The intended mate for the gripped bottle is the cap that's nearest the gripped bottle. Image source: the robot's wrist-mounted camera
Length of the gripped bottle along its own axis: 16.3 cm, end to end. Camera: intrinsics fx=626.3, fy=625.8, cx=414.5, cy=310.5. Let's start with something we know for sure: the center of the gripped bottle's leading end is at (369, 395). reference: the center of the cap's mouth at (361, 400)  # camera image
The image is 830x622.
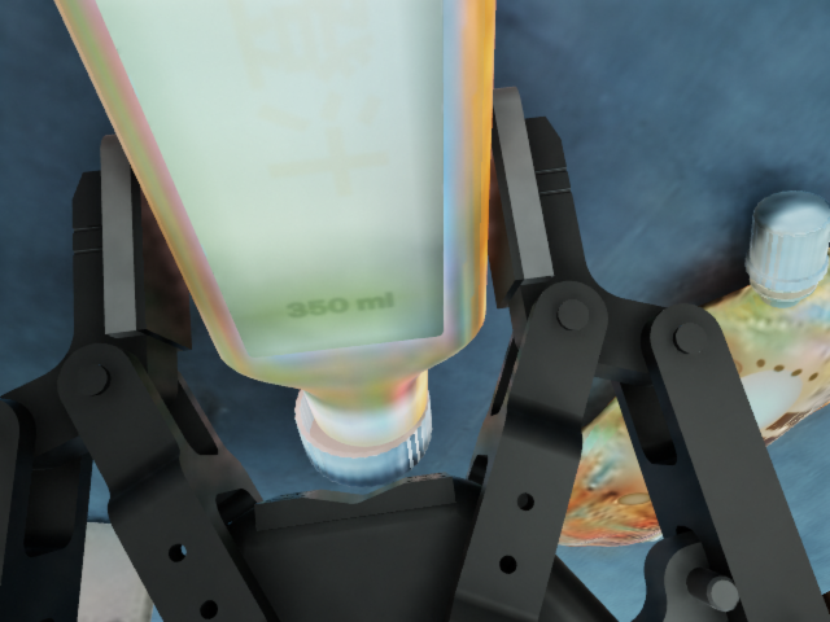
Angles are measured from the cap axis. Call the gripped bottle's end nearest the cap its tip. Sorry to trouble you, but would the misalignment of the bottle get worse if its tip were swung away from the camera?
Yes
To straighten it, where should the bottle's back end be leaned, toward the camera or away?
It should be leaned away from the camera.
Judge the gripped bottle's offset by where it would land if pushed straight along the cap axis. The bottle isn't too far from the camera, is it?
No, it isn't.
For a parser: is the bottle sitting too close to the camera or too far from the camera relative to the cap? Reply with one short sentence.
It is too close to the camera.
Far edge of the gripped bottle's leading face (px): (360, 351)
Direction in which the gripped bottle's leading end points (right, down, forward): [0.06, 0.68, 0.73]
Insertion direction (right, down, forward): [0.07, 0.73, 0.68]
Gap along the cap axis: 8.1 mm
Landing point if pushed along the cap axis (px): (372, 413)
